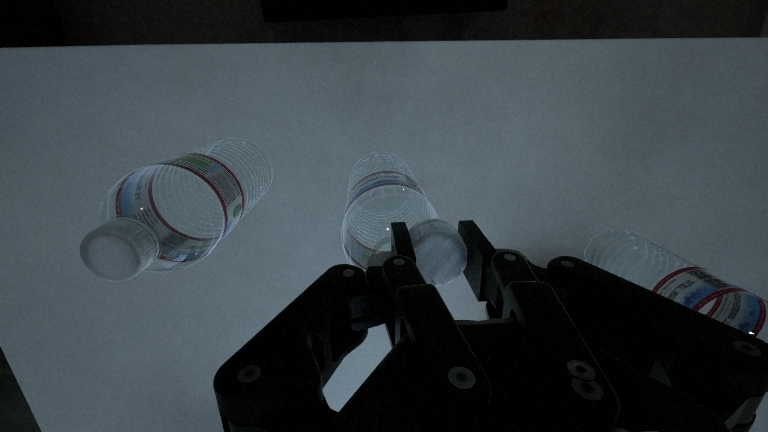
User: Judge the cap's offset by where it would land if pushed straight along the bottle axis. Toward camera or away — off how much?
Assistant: 11.8 mm toward the camera.
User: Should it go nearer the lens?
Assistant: No
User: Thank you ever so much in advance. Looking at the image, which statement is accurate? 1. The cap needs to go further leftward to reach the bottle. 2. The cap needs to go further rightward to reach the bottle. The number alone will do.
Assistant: 1
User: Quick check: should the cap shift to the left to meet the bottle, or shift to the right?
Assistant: It should shift to the left.
